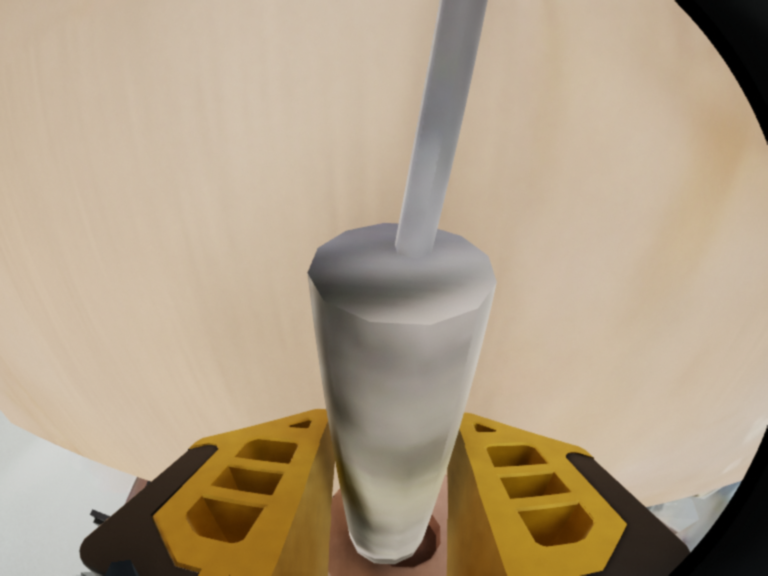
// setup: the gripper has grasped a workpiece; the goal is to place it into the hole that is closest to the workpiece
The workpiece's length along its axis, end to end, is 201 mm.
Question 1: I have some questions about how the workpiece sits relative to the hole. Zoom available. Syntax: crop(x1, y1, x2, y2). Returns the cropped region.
crop(260, 346, 490, 576)
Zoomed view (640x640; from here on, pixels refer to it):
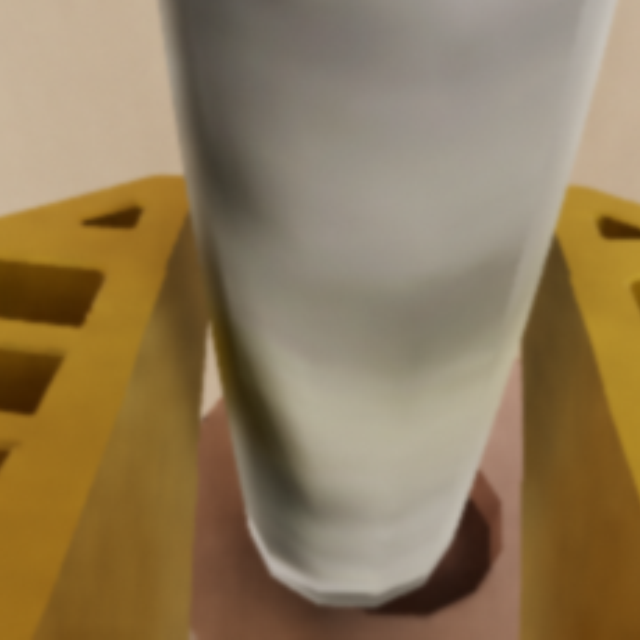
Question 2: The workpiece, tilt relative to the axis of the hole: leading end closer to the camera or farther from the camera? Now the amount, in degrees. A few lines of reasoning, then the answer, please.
If it were straight, the workpiece would be seen about 19° from end-on
It's seen about 18° from end-on
Its back end leans 19 - 18 = 1° closer to the camera, so its leading end points farther from the camera
=> 1° farther
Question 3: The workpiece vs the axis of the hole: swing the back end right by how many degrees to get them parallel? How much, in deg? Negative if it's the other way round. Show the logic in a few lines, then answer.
Leading end at (352, 516)
50 mm back along its center line: (371, 357)
If it were straight, that would be at (365, 348)
The difference has a component of 7.4 px right
At about 10.69 px/mm, that's 7.4 / 10.69 = 0.7 mm
Its back end leans asin(0.7 / 50) = 1° that way, so its leading end points left
=> -1
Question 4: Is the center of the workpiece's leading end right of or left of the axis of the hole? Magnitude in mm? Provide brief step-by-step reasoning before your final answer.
Leading end at (352, 516), hole at (401, 524)
Gap along the axis ≈ 2.2 mm
Pushed straight in, it lands at (351, 521)
Its miss has a component of 49.6 px left
Scale that way ≈ 7.5 px/mm
Offset = 49.6 / 7.5 = 6.6 mm
=> 6.6 mm left
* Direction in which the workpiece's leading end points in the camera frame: [-0.03, 0.81, 0.58]
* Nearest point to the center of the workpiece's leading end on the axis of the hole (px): (402, 518)
